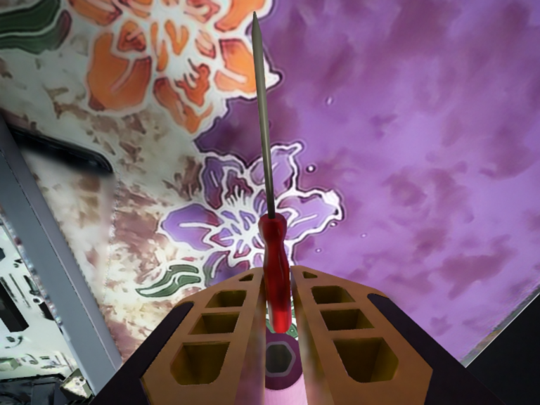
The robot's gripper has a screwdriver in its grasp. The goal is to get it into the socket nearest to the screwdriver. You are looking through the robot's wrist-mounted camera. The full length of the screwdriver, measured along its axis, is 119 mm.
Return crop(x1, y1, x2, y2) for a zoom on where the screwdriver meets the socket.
crop(200, 225, 380, 405)
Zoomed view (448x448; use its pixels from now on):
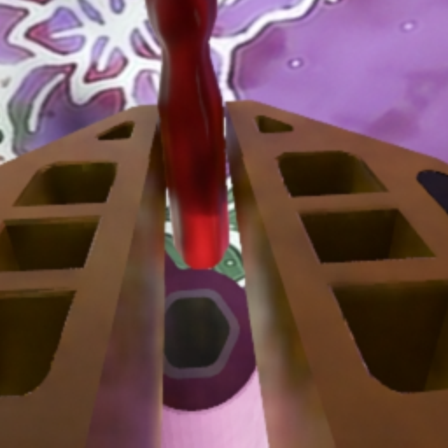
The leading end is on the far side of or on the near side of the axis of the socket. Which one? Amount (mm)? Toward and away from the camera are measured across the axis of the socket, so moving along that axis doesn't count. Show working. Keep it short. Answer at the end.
Leading end at x=202, y=252, socket at x=192, y=330
Gap along the axis ≈ 18.3 mm
Pushed straight in, it lands at x=209, y=321
Its miss has a component of 7.0 px to the far side
Scale that way ≈ 5.05 px/mm
Offset = 7.0 / 5.05 = 1.4 mm
Final answer: Far side, 1.4 mm
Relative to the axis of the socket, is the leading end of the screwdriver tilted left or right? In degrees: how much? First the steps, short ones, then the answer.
Leading end at x=202, y=252
50 mm back along its center line: x=183, y=27
If it were straight, that would be at x=178, y=18
The difference has a component of 3.4 px right
At about 6.26 px/mm, that's 3.4 / 6.26 = 0.5 mm
Its back end leans asin(0.5 / 50) = 1° that way, so its leading end points left
Final answer: Left, 1°
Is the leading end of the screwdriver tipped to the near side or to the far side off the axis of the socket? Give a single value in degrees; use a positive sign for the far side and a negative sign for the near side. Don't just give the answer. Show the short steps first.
If it were straight, the screwdriver would be seen about 41° from end-on
It's seen about 37° from end-on
Its back end leans 41 - 37 = 4° to the near side, so its leading end points to the far side
Final answer: 4
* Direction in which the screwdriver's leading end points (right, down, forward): [0.08, 0.93, 0.36]
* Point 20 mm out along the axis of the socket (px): x=183, y=254
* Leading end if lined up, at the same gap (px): x=184, y=261
